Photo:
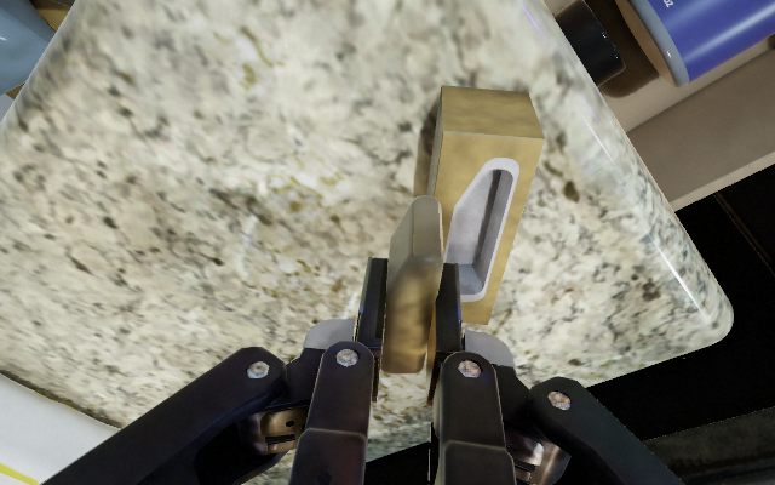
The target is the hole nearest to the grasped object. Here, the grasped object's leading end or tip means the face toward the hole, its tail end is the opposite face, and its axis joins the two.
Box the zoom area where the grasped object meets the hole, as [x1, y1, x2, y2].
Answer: [300, 100, 590, 390]
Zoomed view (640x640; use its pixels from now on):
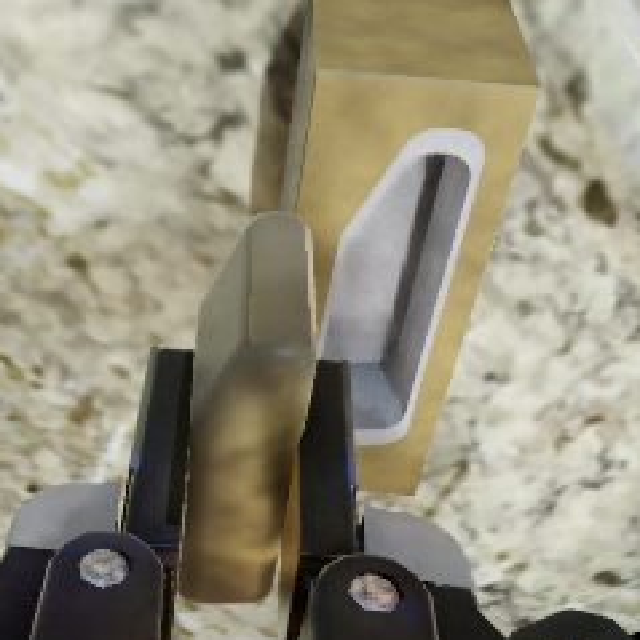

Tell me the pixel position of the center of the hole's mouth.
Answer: [381, 307]

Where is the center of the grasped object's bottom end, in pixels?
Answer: [240, 352]

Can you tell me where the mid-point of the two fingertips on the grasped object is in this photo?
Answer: [243, 409]

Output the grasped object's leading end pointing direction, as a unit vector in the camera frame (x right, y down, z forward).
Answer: [0.07, -0.66, 0.74]

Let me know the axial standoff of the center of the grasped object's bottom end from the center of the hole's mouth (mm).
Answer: 10.2

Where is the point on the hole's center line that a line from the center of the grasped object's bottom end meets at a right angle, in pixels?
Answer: [386, 353]

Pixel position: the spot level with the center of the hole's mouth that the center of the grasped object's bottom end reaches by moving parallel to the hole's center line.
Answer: [242, 307]

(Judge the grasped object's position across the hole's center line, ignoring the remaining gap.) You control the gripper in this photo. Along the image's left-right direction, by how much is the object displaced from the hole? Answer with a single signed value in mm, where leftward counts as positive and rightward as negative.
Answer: +21.1 mm

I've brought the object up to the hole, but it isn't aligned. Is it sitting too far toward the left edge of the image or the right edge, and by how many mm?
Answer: The left edge, 21.1 mm

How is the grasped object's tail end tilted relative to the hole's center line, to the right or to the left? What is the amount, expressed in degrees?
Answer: 0.0°

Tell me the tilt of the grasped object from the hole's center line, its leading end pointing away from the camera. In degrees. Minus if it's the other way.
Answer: -0.6

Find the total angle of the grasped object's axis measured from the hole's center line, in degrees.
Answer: 0.6

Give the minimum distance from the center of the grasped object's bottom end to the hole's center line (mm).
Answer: 21.1
